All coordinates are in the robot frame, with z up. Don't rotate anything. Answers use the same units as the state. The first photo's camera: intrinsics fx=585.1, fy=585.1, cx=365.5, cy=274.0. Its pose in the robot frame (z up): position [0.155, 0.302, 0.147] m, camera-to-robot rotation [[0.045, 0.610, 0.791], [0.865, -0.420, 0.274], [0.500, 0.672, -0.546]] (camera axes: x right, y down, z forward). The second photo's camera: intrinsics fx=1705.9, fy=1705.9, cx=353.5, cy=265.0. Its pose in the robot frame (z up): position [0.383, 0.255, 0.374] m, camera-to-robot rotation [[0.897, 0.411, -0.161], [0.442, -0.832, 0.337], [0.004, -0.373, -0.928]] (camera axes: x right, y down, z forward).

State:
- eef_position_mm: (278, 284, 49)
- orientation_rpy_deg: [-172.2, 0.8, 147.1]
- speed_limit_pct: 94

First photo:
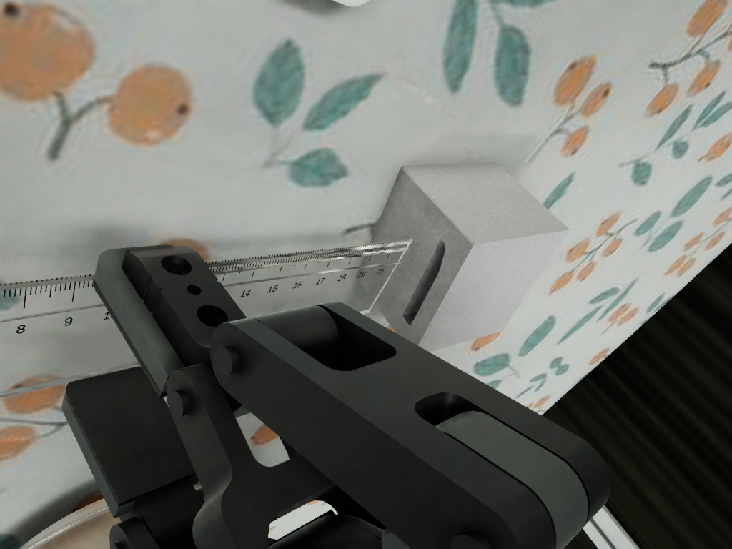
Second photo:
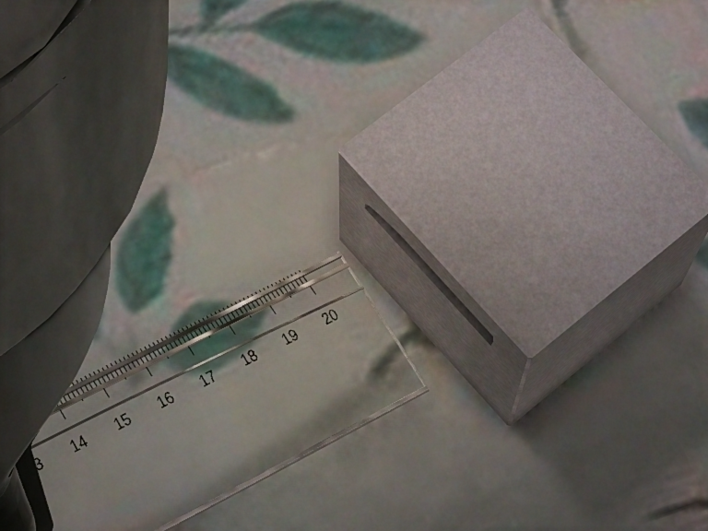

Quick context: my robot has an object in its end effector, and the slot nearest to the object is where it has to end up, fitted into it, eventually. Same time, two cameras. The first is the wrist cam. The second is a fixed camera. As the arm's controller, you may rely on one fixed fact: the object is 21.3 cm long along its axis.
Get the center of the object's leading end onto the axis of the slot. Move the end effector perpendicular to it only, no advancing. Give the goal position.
(278, 284, 56)
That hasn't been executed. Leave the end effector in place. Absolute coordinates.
(278, 284, 49)
